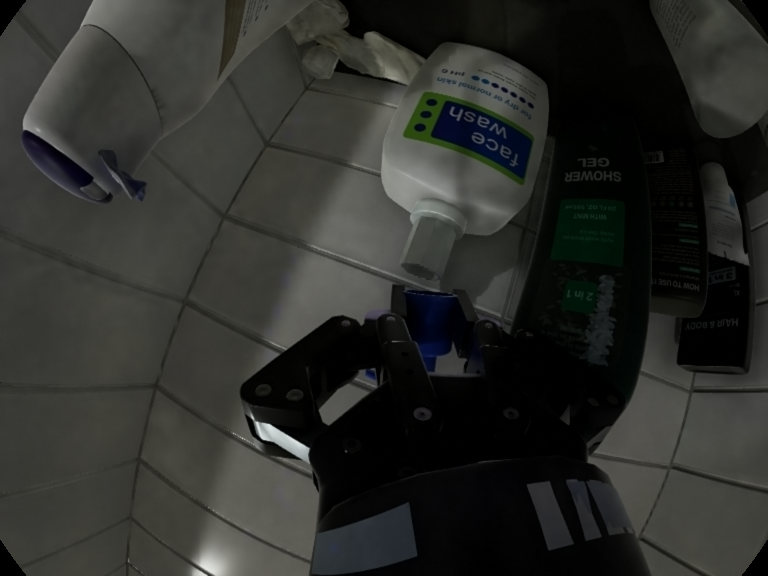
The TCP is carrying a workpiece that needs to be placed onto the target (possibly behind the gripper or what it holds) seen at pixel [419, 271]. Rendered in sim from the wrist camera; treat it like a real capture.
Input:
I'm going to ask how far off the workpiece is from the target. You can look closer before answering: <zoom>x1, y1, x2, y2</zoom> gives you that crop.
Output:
<zoom>350, 240, 490, 380</zoom>
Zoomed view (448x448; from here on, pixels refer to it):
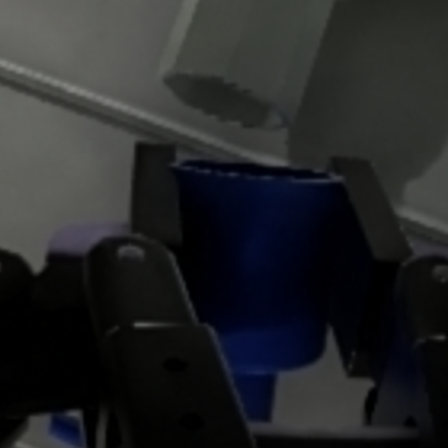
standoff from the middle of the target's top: 0.98 cm
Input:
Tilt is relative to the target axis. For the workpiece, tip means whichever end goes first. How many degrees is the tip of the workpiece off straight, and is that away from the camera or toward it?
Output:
17.7°, toward the camera
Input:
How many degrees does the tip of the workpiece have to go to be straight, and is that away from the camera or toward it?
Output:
17.7°, away from the camera
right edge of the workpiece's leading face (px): (347, 177)
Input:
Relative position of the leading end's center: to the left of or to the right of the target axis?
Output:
right
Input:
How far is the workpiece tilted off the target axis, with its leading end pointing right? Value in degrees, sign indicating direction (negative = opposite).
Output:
-15.4
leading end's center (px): (256, 169)
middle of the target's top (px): (222, 101)
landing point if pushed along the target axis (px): (275, 116)
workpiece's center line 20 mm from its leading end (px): (245, 287)
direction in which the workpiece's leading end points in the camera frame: [0.07, -0.99, -0.07]
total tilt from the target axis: 23.3°
